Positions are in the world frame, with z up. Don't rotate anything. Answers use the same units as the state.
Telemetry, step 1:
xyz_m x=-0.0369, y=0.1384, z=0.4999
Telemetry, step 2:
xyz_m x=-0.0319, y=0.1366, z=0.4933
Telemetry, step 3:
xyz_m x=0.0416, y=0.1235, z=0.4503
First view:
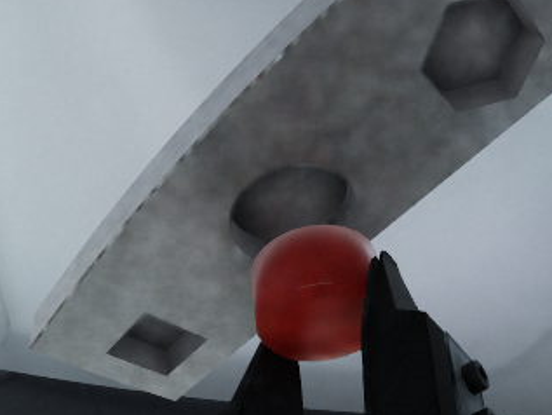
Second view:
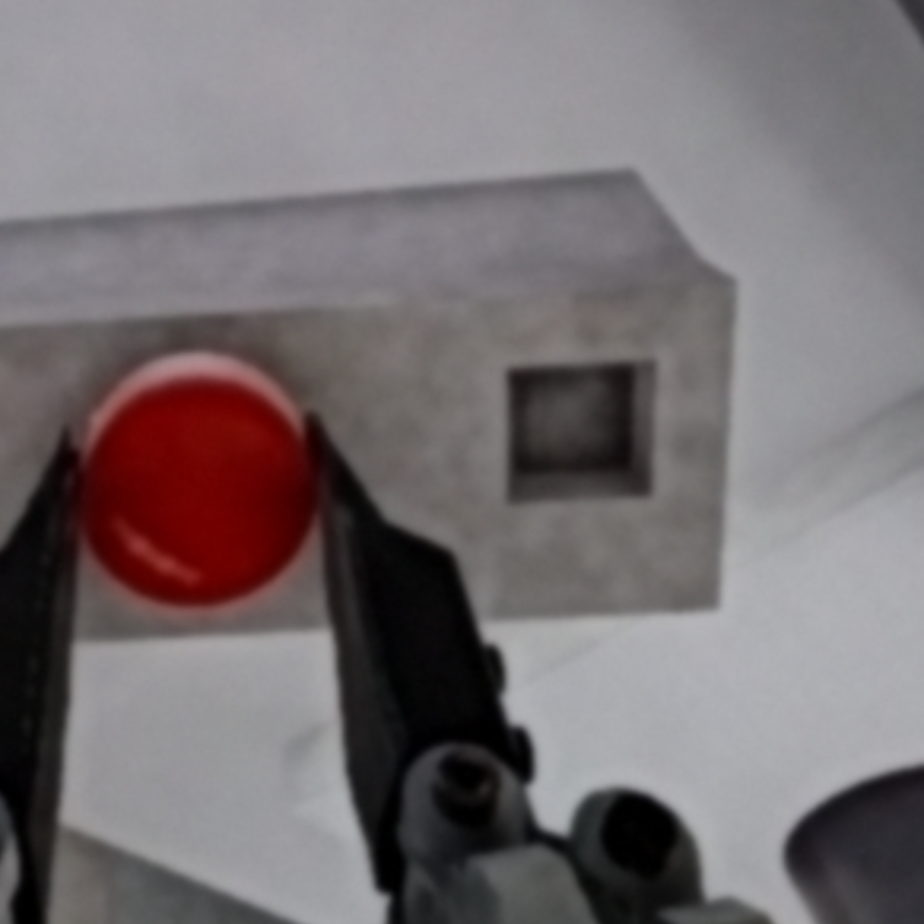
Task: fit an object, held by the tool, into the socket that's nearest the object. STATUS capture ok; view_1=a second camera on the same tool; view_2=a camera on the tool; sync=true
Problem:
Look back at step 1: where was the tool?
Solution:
x=-0.0369, y=0.1384, z=0.4999
